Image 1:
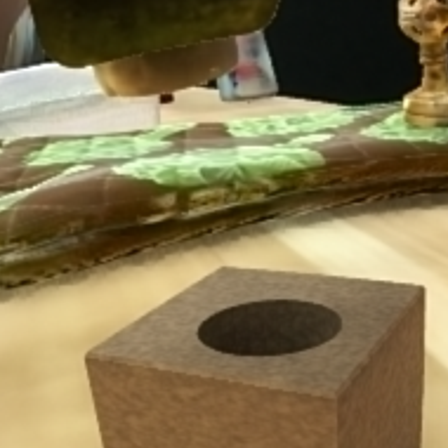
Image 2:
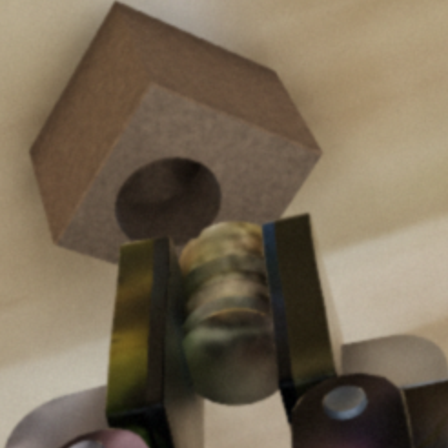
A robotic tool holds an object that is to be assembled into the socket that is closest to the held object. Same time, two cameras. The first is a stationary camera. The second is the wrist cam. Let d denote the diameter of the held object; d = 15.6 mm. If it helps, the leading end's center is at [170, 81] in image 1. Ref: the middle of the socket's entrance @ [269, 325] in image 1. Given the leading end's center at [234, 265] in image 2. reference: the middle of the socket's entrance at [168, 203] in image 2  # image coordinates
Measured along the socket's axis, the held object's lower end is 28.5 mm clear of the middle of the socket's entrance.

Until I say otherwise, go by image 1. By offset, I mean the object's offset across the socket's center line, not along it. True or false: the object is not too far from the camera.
False

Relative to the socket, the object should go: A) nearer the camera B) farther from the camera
A

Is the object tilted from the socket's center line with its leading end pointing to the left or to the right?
Right

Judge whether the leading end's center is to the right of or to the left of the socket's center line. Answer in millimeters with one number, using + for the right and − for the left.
-8

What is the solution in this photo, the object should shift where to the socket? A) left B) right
B

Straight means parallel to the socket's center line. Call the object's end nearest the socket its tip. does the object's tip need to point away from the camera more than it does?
no

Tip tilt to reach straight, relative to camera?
13° toward the camera.
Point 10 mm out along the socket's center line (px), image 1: [262, 241]
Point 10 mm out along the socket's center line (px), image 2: [183, 239]
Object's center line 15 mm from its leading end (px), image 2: [237, 327]
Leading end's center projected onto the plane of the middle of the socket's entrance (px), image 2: [187, 158]
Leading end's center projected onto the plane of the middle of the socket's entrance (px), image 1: [202, 322]
